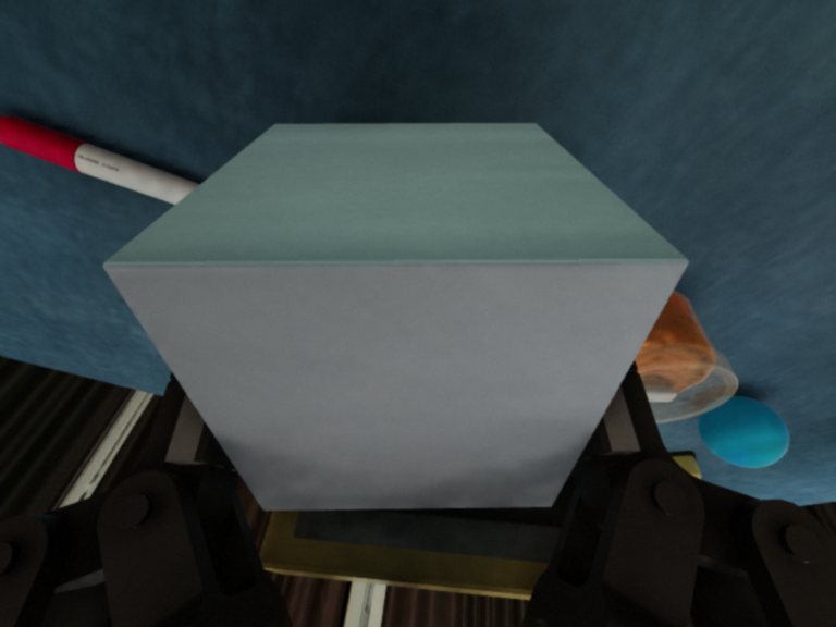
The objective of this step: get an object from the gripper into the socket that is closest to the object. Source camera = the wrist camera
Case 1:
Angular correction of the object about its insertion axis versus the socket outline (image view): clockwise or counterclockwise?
clockwise

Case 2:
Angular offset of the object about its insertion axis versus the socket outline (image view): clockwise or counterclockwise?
counterclockwise

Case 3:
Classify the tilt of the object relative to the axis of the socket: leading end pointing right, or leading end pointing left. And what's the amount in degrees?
Right, 2°

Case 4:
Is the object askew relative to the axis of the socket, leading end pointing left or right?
Right

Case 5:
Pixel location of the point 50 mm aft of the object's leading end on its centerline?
[405, 255]

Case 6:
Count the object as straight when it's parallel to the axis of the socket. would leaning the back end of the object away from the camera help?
no

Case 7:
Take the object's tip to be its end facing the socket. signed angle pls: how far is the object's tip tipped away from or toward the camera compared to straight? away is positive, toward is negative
-10°

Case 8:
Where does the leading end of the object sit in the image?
[409, 393]

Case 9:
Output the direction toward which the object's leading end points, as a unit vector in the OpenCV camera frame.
[0.00, 0.77, 0.64]

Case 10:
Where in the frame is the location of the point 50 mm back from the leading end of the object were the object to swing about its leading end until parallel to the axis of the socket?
[405, 281]

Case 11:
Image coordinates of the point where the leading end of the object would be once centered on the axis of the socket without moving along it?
[467, 381]

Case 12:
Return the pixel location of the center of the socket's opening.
[463, 396]

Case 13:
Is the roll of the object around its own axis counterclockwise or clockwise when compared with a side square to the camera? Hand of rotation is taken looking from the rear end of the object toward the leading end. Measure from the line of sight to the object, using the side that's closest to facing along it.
Clockwise

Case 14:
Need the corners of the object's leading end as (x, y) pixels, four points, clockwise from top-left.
[319, 321], [499, 320], [552, 508], [262, 511]

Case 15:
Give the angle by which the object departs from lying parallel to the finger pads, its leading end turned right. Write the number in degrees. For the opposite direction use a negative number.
0

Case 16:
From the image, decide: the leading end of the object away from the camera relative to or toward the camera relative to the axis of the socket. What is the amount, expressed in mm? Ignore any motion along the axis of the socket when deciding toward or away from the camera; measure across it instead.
Toward, 6.4 mm

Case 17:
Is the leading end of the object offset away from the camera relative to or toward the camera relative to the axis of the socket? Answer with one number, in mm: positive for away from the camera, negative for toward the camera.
-6.4

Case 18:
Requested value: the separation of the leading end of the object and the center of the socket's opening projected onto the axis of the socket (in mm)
10.1 mm

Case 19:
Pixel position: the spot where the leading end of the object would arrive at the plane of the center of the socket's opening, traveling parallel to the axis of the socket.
[409, 407]
